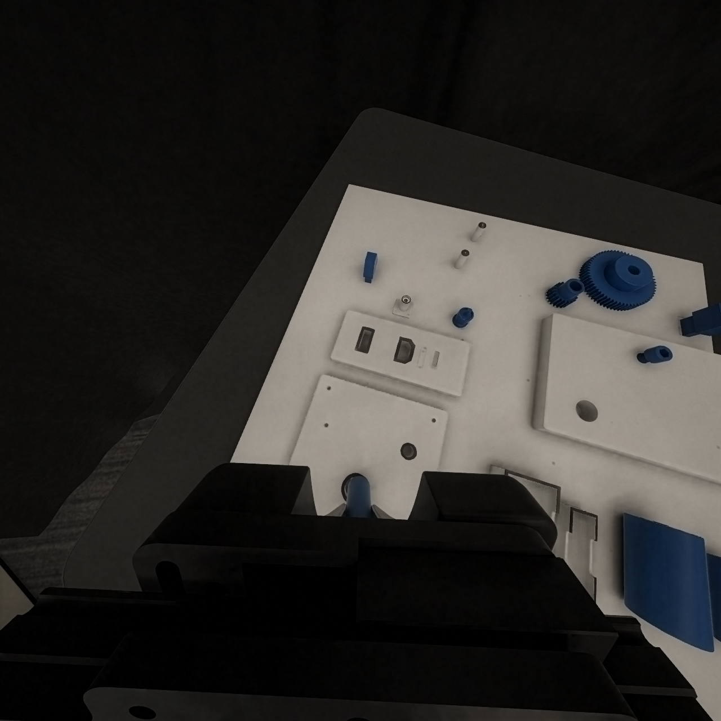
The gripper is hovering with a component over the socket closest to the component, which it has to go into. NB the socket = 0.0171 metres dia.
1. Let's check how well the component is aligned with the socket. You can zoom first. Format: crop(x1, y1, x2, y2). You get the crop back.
crop(320, 440, 420, 540)
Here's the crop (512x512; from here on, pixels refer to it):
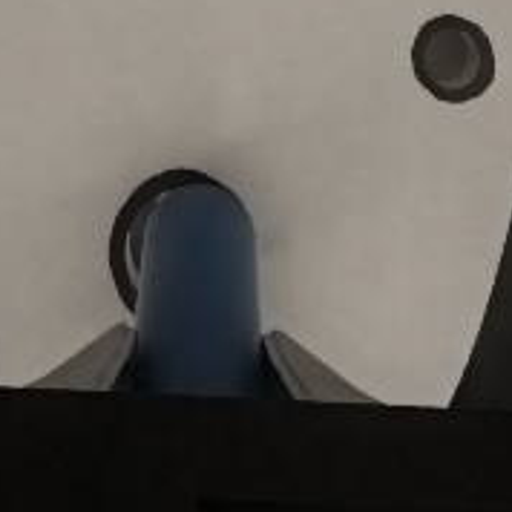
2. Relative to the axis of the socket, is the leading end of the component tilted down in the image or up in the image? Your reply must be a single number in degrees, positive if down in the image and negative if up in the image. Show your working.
Leading end at [200, 239]
30 mm back along its center line: [197, 373]
If it were straight, that would be at [197, 302]
The difference has a component of 74.4 px down in the image
At about 9.55 px/mm, that's 74.4 / 9.55 = 7.8 mm
Its back end leans asin(7.8 / 30) = 15° that way, so its leading end points up in the image
Answer: -15
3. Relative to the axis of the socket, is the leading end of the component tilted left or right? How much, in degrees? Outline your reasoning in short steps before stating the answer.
Leading end at [200, 239]
30 mm back along its center line: [197, 373]
If it were straight, that would be at [197, 302]
The difference has a component of 0.2 px left
At about 8.4 px/mm, that's 0.2 / 8.4 = 0.0 mm
Its back end leans asin(0.0 / 30) = 0° that way
Answer: 0 degrees
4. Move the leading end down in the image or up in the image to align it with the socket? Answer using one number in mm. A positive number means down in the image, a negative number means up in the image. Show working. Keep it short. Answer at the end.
Leading end at [200, 239], socket at [183, 252]
Gap along the axis ≈ 5.2 mm
Pushed straight in, it lands at [200, 230]
Its miss has a component of 22.1 px up in the image
Scale that way ≈ 7.52 px/mm
Offset = 22.1 / 7.52 = 2.9 mm
Answer: 2.9
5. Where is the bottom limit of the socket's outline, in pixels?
[182, 318]
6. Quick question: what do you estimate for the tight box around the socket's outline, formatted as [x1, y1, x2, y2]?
[125, 188, 240, 317]
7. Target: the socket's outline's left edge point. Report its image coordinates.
[124, 252]
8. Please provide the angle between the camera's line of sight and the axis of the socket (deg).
13 degrees
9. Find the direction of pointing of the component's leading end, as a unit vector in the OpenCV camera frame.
[0.01, 0.02, 1.00]
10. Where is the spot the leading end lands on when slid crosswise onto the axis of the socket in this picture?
[182, 261]
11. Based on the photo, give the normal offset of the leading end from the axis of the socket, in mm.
3.9 mm
